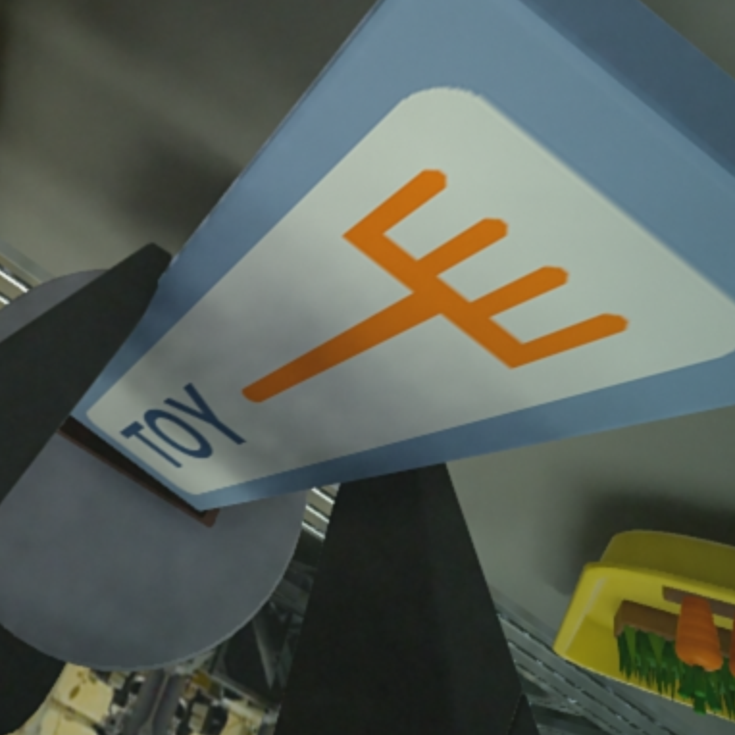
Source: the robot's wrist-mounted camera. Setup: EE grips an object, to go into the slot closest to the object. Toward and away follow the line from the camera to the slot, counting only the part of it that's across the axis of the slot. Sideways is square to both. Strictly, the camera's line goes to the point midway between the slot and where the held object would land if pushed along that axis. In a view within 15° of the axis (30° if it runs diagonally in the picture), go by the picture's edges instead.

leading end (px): (142, 439)
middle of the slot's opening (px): (139, 443)
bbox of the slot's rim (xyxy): [44, 368, 227, 519]
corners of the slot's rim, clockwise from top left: (77, 368), (227, 463), (203, 519), (44, 420)
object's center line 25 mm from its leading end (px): (180, 416)
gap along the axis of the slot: 3.4 mm
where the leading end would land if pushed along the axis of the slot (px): (138, 441)

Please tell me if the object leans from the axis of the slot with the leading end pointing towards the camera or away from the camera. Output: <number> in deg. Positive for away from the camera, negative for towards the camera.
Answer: 0.2

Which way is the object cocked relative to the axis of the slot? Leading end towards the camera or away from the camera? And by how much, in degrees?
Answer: 0.2 degrees away

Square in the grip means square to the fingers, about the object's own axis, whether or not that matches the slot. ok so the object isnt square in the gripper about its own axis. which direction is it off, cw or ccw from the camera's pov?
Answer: cw

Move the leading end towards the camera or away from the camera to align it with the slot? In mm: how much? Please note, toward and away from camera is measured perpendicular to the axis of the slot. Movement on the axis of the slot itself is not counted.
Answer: 0.2 mm away

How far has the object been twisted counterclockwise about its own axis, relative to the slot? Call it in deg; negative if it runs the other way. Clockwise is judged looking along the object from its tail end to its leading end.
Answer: -4.8

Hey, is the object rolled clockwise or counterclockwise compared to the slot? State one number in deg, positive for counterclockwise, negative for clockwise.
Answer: -4.8
